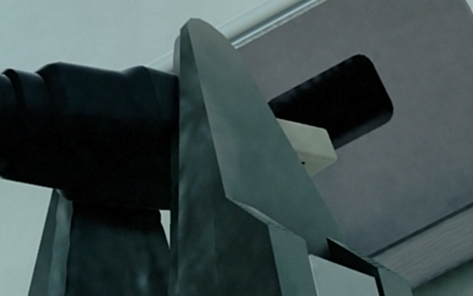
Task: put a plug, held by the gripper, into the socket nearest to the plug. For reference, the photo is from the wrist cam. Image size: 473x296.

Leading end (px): x=296, y=167
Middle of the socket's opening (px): x=327, y=111
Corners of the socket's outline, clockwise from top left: x=259, y=105, x=365, y=49, x=398, y=116, x=289, y=174
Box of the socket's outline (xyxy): [259, 49, 398, 174]
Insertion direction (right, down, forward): [0.30, 0.32, 0.90]
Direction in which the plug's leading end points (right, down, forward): [0.61, 0.24, 0.76]
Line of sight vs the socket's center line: 20 degrees
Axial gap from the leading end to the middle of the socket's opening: 26.5 mm
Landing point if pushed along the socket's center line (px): x=351, y=197
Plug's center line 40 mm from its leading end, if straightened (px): x=169, y=96
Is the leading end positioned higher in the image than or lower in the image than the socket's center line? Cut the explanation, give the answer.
Lower
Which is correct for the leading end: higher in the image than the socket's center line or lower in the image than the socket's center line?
Lower
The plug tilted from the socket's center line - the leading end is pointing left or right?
Right
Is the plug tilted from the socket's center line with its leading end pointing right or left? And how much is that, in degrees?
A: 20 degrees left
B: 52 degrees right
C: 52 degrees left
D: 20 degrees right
D
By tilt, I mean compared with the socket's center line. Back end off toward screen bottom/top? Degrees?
Toward screen bottom, 2°
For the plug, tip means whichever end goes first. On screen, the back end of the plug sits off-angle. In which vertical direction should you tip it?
Up
